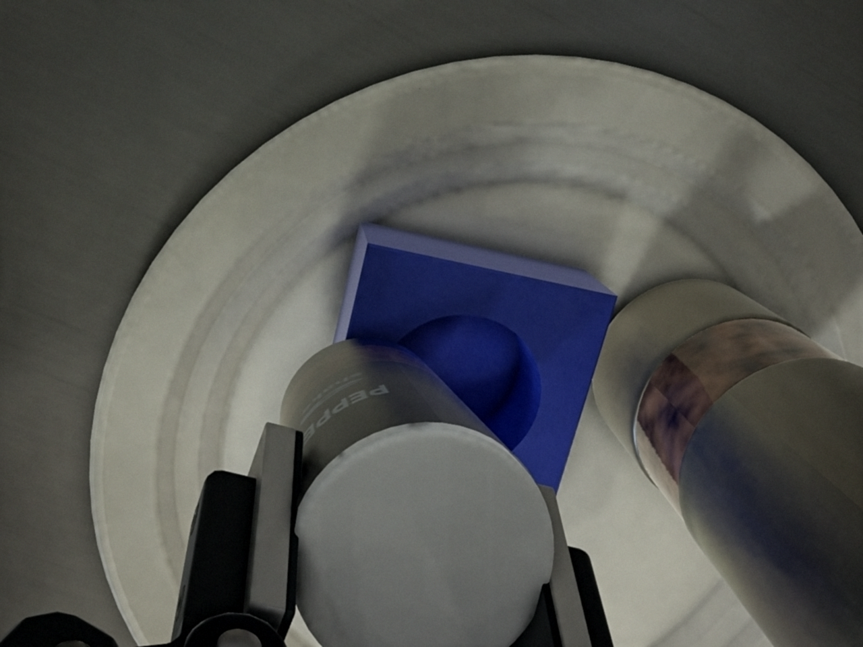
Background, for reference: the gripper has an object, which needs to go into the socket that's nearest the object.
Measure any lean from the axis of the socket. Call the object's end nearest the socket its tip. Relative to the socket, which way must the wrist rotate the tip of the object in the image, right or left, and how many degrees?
Right, 5 degrees

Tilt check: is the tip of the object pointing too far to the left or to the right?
left

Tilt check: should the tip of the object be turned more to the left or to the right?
right

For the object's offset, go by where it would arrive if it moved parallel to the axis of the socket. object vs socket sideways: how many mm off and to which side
23.7 mm, left

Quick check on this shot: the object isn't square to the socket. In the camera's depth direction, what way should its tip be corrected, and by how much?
Toward the camera, 8°

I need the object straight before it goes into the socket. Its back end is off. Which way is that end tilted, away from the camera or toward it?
Toward the camera.
